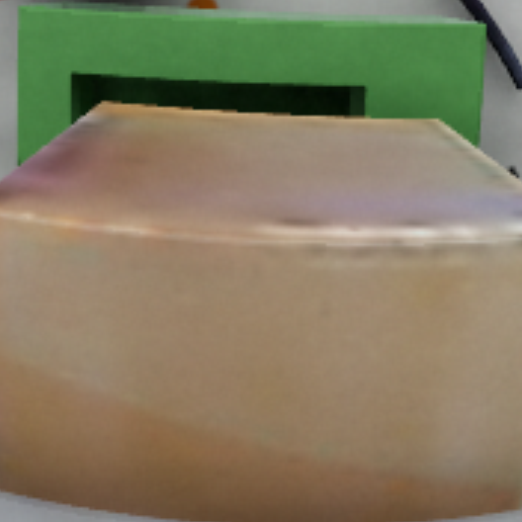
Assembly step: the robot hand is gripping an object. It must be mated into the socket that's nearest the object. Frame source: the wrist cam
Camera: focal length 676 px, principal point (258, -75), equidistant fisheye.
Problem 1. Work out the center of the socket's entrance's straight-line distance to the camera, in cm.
15.0 cm
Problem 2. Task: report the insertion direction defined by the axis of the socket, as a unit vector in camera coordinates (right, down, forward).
[-0.01, 0.08, 1.00]
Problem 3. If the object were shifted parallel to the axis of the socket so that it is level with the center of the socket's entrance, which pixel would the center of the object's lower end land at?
(259, 220)
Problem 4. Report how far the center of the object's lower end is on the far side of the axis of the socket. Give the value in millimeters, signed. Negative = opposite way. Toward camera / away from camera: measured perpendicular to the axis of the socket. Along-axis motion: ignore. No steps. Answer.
-1.1
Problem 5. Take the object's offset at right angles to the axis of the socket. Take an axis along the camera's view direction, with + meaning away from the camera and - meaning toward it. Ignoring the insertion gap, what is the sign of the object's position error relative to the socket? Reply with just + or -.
-
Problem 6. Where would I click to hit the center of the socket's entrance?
(212, 222)
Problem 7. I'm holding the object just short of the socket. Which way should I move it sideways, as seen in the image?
Left.
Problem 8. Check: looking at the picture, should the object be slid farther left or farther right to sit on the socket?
Farther left
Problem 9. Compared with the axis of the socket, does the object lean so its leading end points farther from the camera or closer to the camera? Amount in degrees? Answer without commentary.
0 degrees
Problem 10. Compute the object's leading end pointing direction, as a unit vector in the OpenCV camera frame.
[0.00, 0.08, 1.00]
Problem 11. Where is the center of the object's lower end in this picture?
(261, 271)
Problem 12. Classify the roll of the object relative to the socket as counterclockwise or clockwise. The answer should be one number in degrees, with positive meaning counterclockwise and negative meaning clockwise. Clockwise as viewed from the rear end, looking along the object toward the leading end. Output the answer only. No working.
-1
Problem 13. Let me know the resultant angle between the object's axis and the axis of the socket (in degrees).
1 degree
